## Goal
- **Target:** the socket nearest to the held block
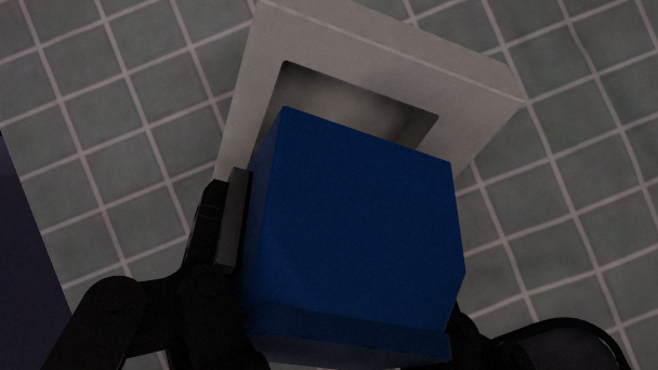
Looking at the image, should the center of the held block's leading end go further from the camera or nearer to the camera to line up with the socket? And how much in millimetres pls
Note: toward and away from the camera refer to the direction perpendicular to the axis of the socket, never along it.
further, 4.6 mm
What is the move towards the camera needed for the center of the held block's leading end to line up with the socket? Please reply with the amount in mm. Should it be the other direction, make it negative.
-4.6
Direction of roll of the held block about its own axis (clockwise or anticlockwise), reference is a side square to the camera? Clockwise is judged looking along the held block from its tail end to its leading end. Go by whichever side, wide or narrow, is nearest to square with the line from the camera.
clockwise
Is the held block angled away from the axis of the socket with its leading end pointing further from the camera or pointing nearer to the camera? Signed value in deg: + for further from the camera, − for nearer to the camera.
-13
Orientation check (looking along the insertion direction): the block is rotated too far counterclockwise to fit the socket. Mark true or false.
False
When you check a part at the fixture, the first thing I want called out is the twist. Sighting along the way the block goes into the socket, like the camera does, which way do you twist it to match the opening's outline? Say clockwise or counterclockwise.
counterclockwise
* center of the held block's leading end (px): (332, 177)
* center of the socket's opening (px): (334, 146)
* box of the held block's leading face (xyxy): [233, 103, 452, 223]
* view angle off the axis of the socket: 43 degrees
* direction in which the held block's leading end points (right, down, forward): [0.06, -0.82, 0.57]
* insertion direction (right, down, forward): [0.06, -0.67, 0.74]
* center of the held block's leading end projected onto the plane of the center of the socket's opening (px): (335, 138)
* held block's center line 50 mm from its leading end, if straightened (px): (323, 306)
